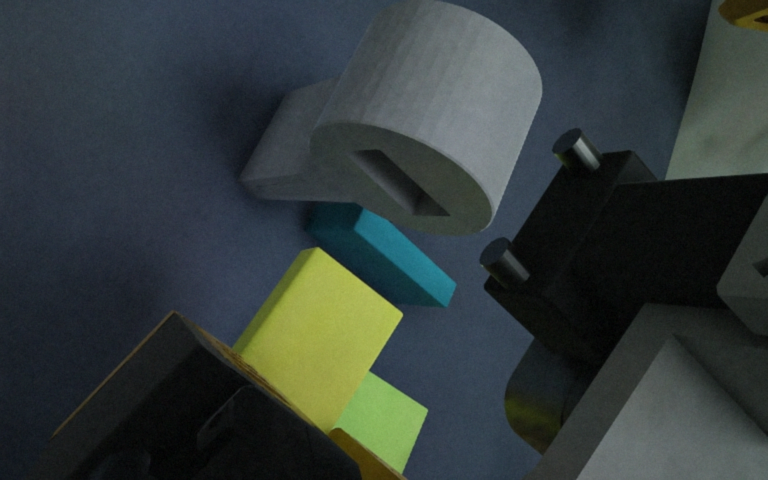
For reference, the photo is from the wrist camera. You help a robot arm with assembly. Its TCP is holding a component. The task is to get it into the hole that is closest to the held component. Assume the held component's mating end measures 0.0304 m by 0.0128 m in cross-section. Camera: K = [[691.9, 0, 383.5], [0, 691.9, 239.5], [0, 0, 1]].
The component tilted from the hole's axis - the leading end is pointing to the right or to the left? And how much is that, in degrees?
right, 9 deg
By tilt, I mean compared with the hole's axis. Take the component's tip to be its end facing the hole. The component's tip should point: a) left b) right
a
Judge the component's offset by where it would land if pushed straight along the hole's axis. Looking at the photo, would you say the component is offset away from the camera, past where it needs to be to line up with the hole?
No
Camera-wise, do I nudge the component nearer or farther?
farther
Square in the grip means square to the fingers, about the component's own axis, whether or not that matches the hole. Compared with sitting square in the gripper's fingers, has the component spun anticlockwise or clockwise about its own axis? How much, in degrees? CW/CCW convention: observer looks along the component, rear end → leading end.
anticlockwise, 7 deg
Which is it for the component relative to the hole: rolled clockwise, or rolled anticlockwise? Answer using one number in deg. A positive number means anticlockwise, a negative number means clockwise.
20
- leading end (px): (353, 280)
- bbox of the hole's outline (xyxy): [344, 149, 448, 216]
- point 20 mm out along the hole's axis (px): (370, 244)
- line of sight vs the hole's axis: 65 deg
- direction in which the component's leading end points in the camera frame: [0.52, -0.78, 0.34]
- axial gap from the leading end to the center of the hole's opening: 32.3 mm
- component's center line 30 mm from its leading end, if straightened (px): (305, 384)
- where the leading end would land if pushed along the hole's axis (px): (399, 181)
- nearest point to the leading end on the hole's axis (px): (352, 282)
